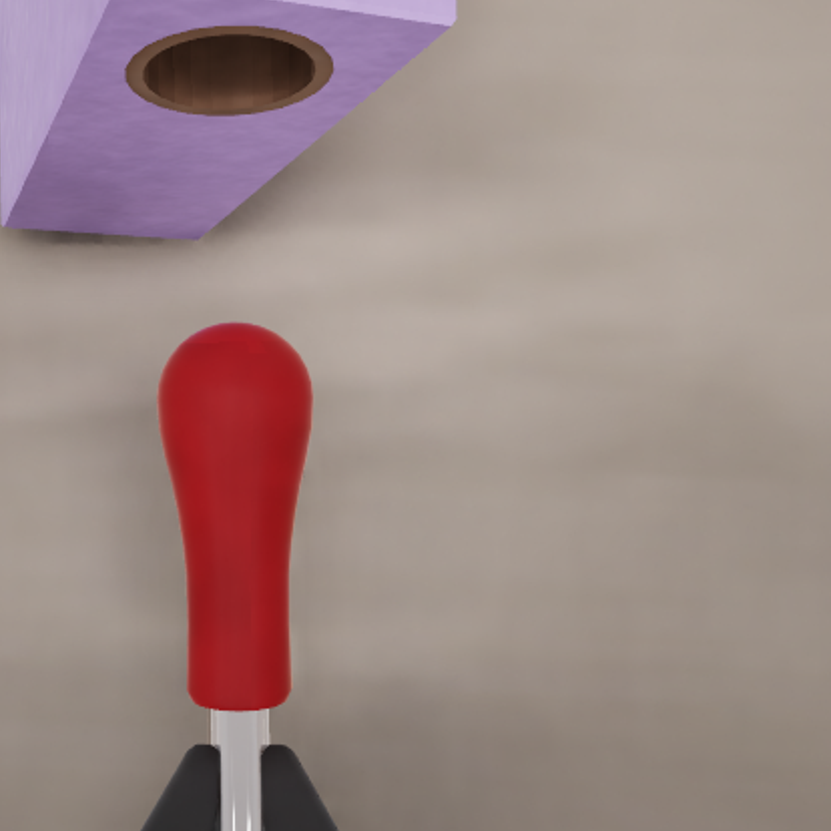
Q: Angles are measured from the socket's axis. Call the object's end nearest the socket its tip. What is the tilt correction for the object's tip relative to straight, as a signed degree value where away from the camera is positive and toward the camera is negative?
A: +7°

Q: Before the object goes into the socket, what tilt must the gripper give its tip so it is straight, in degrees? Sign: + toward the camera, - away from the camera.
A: -7°

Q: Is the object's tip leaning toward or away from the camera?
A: It's leaning toward the camera.

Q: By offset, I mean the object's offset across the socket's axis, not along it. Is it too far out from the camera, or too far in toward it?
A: Too far out from the camera, 4.7 mm.

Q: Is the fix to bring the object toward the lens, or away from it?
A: Toward the lens, 4.7 mm.

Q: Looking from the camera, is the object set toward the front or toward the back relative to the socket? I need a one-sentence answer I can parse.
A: It is set toward the back.
